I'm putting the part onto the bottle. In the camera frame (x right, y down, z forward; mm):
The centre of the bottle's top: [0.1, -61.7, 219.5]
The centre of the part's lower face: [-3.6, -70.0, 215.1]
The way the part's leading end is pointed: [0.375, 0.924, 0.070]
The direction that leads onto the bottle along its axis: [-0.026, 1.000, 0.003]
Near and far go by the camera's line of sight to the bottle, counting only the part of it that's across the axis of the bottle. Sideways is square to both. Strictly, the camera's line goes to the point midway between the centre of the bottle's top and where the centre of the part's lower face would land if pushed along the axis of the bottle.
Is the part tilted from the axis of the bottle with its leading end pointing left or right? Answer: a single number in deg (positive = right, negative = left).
24
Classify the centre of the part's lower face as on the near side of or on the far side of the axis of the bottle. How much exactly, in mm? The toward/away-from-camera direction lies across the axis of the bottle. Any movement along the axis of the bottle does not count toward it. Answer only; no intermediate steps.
4.3 mm to the near side
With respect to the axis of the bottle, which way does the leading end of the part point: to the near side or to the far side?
far side
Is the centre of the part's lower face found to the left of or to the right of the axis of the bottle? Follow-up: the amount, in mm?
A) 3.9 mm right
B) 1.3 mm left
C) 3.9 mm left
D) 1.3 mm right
C
